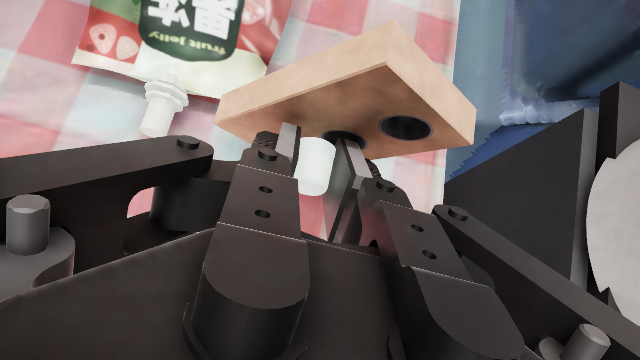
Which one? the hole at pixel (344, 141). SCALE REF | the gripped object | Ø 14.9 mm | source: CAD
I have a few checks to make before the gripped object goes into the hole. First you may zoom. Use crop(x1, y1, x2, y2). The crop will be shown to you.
crop(250, 90, 390, 230)
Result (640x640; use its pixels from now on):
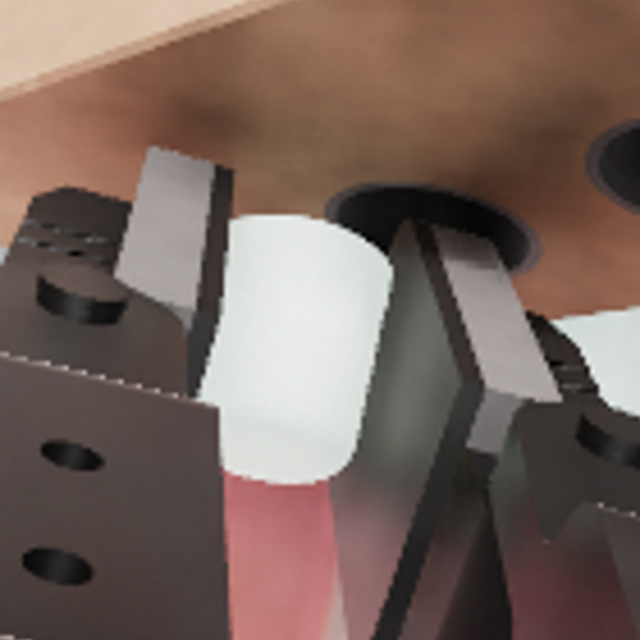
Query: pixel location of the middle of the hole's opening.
(432, 234)
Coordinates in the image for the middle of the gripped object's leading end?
(301, 263)
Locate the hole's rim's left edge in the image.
(335, 213)
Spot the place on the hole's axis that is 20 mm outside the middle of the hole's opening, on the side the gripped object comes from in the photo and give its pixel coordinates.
(384, 466)
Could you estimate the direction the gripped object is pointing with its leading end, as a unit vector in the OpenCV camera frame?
[0.18, -0.89, 0.42]
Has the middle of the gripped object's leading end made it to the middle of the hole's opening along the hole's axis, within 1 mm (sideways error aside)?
No
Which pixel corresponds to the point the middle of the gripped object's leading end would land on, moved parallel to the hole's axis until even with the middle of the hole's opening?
(318, 189)
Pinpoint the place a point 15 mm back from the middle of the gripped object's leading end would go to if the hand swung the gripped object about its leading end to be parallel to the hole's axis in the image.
(259, 443)
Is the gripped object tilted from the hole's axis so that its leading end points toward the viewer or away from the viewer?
Away
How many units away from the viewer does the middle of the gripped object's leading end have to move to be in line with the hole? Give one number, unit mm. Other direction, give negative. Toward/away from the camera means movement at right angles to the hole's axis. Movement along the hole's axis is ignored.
4
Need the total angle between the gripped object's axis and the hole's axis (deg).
6.3 deg
